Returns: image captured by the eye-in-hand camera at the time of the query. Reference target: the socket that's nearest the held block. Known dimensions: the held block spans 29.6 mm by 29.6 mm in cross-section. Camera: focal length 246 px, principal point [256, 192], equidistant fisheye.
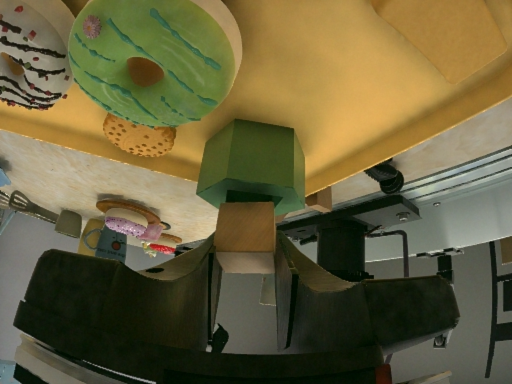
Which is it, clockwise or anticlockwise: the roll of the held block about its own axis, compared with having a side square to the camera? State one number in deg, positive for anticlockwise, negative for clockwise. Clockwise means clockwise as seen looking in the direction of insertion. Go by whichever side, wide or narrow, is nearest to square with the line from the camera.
9
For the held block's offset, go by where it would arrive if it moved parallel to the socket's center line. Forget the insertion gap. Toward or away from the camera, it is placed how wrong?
Too much toward the camera
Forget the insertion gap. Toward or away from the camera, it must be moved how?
Away from the camera
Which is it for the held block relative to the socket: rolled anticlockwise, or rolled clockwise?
anticlockwise
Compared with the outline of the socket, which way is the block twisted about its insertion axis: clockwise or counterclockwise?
It's twisted counterclockwise.
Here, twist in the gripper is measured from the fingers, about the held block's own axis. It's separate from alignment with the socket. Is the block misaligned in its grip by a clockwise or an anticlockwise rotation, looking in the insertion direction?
Anticlockwise
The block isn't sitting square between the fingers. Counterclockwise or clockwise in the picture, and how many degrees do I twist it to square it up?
Clockwise, 8°
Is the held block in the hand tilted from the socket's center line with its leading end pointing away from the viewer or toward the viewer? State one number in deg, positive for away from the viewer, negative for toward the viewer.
18
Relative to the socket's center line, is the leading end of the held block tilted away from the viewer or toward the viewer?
away
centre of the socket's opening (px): [251, 202]
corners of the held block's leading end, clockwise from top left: [219, 202], [273, 200], [275, 229], [229, 230]
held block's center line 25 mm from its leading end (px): [246, 256]
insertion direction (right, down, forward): [0.08, -0.93, 0.37]
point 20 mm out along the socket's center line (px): [248, 234]
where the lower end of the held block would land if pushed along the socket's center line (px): [251, 199]
